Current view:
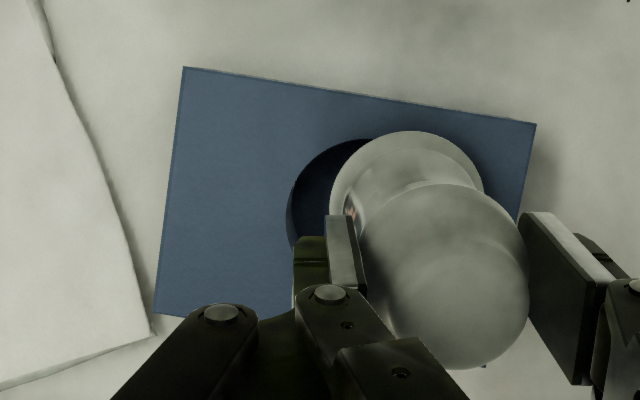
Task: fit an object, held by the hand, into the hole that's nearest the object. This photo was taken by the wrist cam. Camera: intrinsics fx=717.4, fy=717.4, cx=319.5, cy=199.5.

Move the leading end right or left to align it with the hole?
left
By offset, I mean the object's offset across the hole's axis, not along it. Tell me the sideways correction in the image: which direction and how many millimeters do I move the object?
Left, 11.0 mm
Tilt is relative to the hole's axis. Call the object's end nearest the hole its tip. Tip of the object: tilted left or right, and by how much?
Left by 5°
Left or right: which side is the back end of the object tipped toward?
Right
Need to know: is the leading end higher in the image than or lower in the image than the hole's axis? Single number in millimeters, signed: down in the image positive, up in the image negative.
-5.8
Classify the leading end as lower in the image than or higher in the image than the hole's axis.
higher
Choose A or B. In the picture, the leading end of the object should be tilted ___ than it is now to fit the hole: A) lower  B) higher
A
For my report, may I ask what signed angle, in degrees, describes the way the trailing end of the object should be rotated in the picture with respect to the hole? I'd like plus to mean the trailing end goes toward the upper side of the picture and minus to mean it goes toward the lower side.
+8°
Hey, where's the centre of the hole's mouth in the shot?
(367, 220)
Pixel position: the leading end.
(406, 206)
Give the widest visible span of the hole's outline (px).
164 px
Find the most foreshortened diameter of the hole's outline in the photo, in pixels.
160 px
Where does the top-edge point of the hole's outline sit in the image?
(368, 138)
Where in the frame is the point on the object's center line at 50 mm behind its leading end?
(441, 273)
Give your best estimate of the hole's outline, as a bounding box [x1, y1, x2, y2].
[285, 138, 449, 299]
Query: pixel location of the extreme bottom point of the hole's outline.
(366, 299)
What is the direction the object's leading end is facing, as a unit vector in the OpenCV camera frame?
[-0.04, -0.29, 0.96]
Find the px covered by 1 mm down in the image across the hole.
3.3
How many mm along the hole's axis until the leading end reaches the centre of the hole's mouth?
Unclear from nearly end-on: about 4 to 27 mm. A side view would settle it.
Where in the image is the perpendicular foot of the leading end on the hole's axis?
(368, 225)
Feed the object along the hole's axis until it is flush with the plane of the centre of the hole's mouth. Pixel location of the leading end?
(404, 201)
